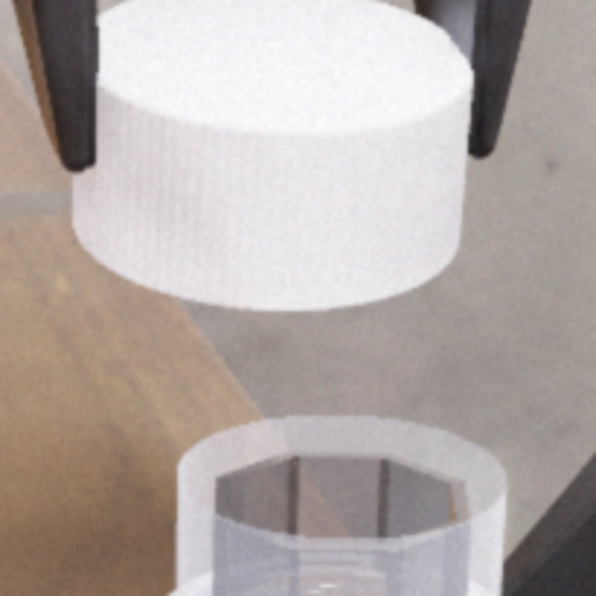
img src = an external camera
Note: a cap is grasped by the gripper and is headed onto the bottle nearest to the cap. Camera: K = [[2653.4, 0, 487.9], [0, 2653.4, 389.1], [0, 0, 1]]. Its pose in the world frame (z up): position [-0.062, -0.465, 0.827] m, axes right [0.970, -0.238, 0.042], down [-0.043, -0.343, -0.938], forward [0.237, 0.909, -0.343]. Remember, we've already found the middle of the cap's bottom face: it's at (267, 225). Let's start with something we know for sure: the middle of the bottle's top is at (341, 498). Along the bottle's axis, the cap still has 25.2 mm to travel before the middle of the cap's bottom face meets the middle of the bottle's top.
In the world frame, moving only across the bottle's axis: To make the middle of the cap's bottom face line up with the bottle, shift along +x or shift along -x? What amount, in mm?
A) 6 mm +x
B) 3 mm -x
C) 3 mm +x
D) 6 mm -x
A
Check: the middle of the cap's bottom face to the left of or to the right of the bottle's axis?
left
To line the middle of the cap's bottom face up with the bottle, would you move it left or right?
right
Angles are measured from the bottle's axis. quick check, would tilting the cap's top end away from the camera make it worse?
no
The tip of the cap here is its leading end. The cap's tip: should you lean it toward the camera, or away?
toward
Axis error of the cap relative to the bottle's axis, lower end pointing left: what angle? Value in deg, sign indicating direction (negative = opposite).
2
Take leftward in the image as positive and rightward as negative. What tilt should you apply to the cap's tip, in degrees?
-2°
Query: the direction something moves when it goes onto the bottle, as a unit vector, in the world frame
[0.00, 0.00, -1.00]
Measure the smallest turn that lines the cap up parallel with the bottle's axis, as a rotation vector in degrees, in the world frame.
[-8, -1, 0]
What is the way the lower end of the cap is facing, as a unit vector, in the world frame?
[-0.01, 0.15, -0.99]
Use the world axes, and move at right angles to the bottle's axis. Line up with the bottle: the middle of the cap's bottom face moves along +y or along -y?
-y
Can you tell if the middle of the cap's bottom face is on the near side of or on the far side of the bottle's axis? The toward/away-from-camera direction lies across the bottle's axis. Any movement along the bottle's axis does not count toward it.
far side
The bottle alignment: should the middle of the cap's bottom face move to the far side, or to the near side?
near side
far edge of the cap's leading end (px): (272, 149)
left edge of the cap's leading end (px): (72, 214)
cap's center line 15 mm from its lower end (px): (275, 79)
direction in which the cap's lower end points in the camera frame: [-0.09, 0.88, 0.47]
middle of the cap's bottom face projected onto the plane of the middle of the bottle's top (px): (263, 468)
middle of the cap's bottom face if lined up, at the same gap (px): (347, 249)
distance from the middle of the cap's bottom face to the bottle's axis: 11 mm
